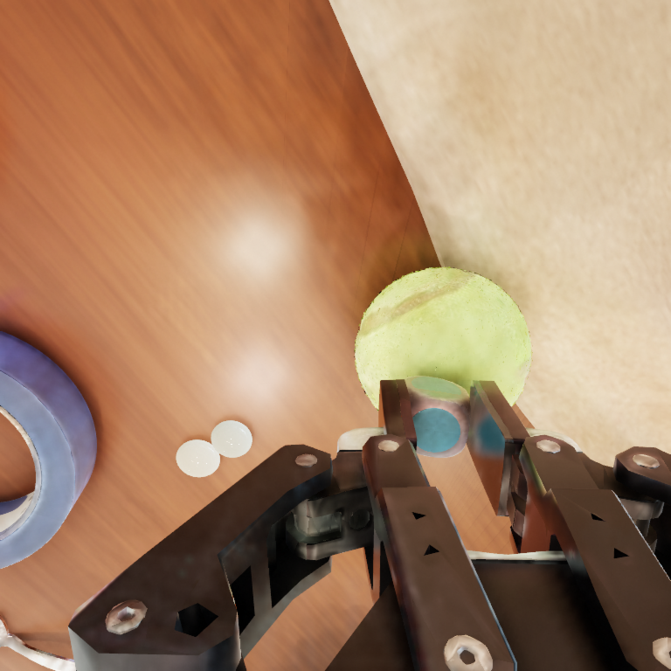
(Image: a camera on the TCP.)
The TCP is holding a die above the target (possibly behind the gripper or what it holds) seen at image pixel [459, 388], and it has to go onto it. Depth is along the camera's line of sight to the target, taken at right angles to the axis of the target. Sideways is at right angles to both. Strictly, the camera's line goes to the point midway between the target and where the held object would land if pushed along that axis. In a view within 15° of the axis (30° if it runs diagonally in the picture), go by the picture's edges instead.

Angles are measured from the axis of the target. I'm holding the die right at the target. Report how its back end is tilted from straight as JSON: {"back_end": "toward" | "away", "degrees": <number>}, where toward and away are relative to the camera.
{"back_end": "toward", "degrees": 6}
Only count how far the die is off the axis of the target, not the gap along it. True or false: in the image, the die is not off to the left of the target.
False
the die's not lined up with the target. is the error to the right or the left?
to the left
